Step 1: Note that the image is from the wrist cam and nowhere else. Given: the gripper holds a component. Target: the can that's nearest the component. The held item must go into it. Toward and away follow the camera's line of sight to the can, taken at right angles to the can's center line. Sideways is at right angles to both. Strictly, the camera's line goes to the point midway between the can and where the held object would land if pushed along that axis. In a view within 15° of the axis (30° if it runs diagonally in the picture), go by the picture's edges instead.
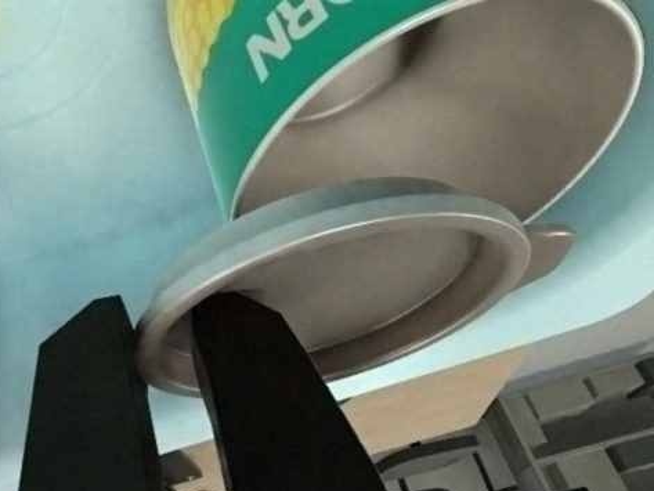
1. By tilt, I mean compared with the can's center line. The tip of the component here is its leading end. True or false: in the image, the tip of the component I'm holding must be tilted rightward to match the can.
False

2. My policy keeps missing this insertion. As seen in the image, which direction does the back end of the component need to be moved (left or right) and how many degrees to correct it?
Right, 3 degrees

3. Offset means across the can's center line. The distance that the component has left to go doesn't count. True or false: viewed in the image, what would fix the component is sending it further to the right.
True

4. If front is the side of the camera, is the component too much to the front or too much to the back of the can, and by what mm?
Too much to the back, 4.7 mm.

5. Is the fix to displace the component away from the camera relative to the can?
No

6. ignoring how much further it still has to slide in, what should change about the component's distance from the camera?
make it closer

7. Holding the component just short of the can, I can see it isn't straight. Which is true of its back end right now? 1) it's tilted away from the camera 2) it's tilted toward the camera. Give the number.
1
